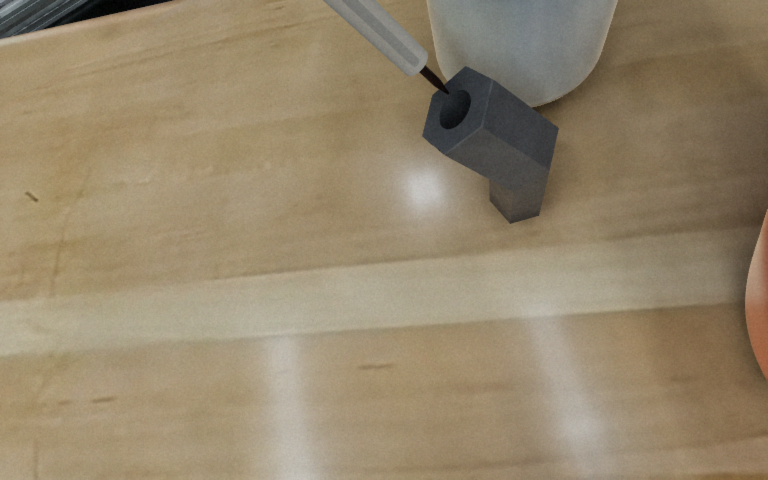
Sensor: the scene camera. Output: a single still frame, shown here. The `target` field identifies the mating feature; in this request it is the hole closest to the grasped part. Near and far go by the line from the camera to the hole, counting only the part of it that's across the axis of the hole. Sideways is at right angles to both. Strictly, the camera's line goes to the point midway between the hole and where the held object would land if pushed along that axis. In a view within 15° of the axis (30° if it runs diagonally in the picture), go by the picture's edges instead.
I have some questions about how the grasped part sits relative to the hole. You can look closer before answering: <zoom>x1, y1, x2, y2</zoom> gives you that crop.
<zoom>370, 30, 500, 160</zoom>
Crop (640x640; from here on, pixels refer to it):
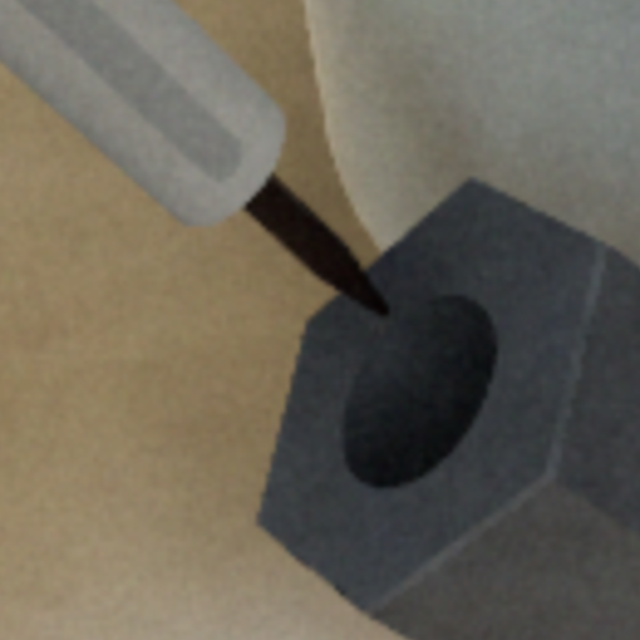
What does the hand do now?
Swing the grasped part's tail end 7° down in the image and 5° away from the camera, pivoting on its leading end. Move the grasped part 2.9 mm down in the image and 2.6 mm towards the camera. Then push it straight in.
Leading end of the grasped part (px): [384, 311]
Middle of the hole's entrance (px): [416, 391]
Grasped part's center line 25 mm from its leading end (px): [123, 65]
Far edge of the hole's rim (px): [366, 358]
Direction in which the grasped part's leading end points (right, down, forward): [0.65, 0.31, 0.69]
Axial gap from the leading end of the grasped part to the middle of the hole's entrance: 3.4 mm
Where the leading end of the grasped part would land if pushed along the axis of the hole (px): [422, 336]
